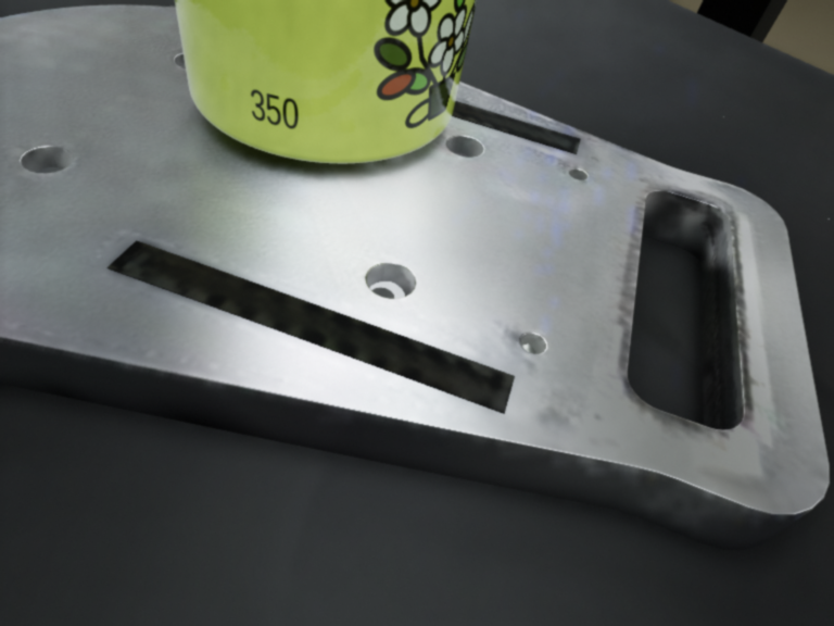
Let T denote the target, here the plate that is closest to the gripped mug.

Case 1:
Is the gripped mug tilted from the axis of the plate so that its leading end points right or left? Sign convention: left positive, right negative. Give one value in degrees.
+0.1

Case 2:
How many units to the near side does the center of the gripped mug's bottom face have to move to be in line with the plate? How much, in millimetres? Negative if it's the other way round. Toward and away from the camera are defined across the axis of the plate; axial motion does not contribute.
+32.6

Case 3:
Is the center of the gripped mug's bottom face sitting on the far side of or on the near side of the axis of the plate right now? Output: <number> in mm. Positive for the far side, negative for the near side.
+32.6

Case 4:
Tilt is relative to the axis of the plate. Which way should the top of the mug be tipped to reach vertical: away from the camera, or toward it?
toward

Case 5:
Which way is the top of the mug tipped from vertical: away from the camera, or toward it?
away

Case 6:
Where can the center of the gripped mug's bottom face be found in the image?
[326, 95]

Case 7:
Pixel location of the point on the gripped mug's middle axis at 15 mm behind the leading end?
[327, 49]

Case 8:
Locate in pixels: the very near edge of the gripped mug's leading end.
[324, 166]

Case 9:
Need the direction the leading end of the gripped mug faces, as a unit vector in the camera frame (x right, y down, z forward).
[-0.14, 0.67, 0.73]

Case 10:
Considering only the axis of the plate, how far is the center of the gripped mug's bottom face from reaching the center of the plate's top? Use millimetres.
5.8 mm

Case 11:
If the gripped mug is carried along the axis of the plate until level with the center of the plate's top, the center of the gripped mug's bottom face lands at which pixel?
[326, 111]
